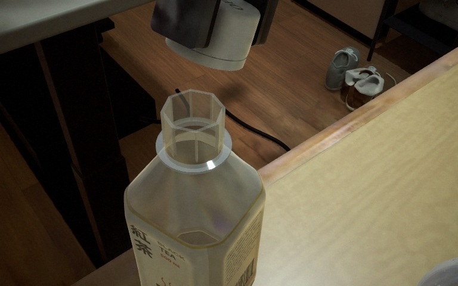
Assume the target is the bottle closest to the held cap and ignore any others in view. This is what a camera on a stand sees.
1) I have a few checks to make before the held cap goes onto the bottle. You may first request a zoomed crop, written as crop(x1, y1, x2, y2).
crop(100, 0, 310, 210)
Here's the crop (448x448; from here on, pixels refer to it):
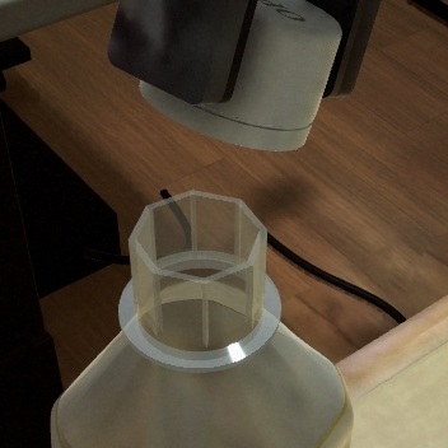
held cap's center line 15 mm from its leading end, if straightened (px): (223, 38)
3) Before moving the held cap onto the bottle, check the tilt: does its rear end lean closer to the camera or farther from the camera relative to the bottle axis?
farther
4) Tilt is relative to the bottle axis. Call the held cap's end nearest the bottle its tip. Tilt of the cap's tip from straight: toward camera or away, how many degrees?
Toward, 16°
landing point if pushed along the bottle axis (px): (223, 202)
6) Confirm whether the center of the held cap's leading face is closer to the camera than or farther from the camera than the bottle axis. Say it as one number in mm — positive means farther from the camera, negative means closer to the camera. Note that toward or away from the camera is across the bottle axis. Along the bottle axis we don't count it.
9.0
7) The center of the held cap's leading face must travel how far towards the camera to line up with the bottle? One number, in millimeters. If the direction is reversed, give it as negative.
9.0
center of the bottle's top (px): (198, 234)
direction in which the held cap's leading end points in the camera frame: [-0.33, 0.83, 0.46]
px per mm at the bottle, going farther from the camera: 3.6
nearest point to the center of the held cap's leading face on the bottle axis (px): (196, 143)
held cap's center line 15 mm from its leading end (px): (250, 32)
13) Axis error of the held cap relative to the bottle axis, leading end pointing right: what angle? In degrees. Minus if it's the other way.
-18
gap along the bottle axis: 21.0 mm
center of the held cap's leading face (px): (223, 112)
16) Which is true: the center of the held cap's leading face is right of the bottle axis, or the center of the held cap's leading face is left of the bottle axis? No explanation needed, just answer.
right
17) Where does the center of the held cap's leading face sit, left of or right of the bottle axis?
right
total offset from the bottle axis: 10.2 mm
